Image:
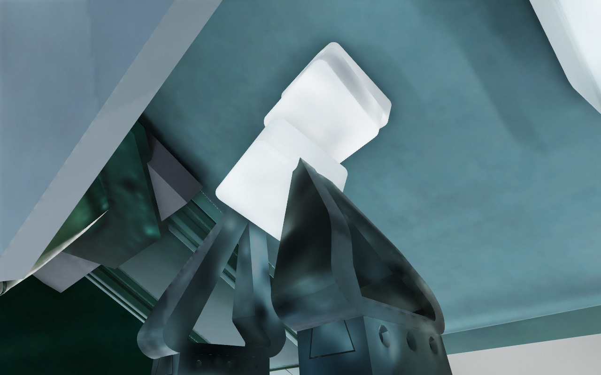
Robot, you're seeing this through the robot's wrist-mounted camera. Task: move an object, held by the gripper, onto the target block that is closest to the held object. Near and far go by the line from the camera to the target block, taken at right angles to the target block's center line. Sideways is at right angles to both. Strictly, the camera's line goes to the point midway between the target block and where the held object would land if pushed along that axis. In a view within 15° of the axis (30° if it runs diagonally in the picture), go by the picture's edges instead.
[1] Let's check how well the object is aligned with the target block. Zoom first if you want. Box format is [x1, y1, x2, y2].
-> [130, 0, 460, 330]
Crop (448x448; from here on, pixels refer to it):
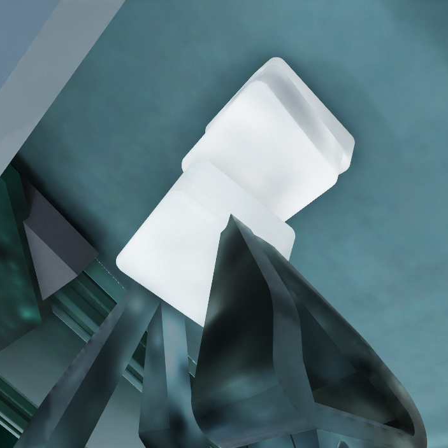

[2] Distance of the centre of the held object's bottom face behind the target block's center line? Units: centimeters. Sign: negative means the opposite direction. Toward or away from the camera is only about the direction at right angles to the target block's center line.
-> 2.3

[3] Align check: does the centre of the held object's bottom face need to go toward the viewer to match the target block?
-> Yes

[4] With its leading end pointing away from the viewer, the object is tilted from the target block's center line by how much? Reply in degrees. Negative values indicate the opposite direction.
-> -1

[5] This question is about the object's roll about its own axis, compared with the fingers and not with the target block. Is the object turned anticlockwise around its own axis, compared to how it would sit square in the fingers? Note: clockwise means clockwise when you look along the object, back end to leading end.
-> Yes

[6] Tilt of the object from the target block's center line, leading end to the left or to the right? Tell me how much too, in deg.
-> Left, 2°

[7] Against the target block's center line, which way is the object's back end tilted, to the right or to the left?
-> Right

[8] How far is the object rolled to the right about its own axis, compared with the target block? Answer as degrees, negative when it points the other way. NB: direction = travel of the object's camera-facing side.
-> -6

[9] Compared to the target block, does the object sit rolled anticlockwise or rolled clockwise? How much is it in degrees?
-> Anticlockwise, 6°
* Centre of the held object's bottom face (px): (215, 230)
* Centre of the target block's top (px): (254, 171)
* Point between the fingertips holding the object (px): (198, 236)
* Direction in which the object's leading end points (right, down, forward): [0.27, -0.59, 0.76]
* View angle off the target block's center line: 28°

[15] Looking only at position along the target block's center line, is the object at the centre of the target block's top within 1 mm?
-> No
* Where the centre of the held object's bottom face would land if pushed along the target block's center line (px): (222, 220)
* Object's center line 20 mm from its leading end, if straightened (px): (194, 264)
